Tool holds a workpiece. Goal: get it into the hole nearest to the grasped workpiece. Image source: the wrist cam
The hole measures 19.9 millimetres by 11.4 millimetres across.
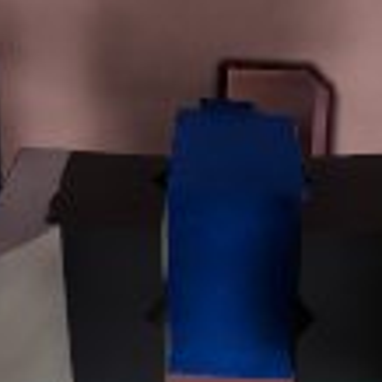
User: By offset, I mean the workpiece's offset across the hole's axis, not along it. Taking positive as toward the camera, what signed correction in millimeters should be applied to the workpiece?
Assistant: +1 mm
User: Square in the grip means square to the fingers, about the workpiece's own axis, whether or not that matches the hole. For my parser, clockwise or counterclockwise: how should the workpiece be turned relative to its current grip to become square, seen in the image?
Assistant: counterclockwise
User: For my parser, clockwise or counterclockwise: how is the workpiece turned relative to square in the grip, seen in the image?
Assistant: clockwise
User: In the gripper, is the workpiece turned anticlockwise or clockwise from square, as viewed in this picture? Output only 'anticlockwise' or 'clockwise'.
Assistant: clockwise
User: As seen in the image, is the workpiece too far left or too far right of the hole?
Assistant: Too far left
